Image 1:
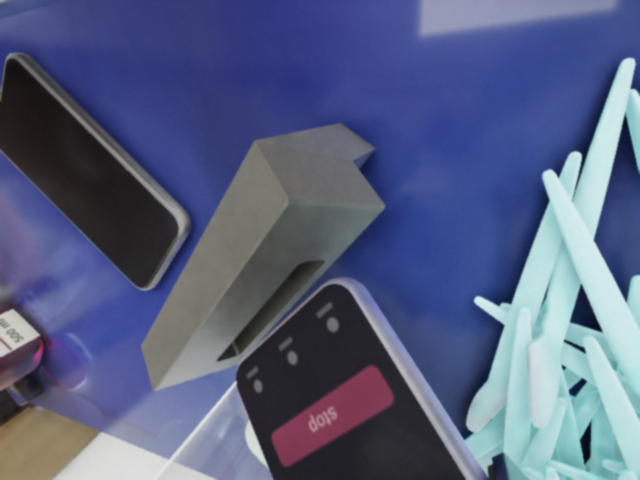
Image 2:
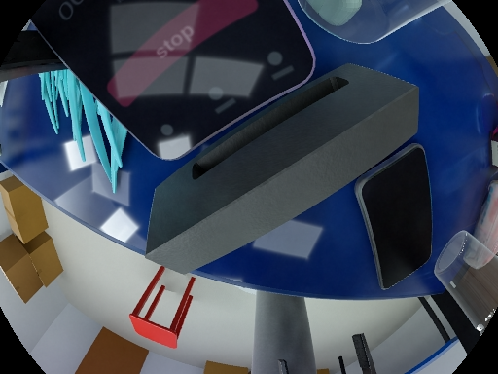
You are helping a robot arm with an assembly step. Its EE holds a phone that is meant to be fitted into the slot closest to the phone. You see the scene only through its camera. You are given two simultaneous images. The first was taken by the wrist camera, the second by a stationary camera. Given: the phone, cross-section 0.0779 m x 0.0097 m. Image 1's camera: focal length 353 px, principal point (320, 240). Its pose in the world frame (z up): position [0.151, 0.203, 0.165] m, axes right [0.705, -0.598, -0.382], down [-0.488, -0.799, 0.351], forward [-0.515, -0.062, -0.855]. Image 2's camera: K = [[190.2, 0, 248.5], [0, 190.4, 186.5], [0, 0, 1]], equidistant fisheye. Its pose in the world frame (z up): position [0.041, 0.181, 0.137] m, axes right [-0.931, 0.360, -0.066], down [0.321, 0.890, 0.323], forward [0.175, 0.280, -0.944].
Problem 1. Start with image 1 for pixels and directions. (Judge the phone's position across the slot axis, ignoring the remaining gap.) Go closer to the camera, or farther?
Farther.

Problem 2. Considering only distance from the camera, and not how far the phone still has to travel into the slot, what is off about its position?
It is too close to the camera

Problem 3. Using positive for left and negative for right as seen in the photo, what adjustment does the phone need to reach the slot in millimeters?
+6.6 mm

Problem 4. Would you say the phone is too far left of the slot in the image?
No

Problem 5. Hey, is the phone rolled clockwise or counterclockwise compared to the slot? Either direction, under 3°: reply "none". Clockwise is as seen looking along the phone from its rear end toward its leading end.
Clockwise

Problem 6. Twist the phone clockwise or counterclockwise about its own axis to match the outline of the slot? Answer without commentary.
Counterclockwise

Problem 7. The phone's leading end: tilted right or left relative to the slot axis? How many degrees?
1° left

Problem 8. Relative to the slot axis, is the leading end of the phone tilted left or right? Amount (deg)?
1° left
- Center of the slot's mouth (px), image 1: (264, 317)
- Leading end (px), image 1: (284, 322)
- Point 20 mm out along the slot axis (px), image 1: (283, 359)
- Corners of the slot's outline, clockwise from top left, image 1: (300, 262), (327, 259), (239, 355), (214, 362)
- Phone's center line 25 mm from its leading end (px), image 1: (313, 379)
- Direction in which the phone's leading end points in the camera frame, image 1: [-0.48, -0.77, 0.43]
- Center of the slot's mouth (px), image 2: (268, 121)
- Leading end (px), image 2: (237, 118)
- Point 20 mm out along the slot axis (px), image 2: (243, 82)
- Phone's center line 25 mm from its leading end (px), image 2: (200, 69)
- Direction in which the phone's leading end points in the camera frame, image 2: [0.51, 0.57, 0.64]
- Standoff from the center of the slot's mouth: 8.6 mm
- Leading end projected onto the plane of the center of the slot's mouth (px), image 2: (248, 133)
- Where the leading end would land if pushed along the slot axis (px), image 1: (276, 304)
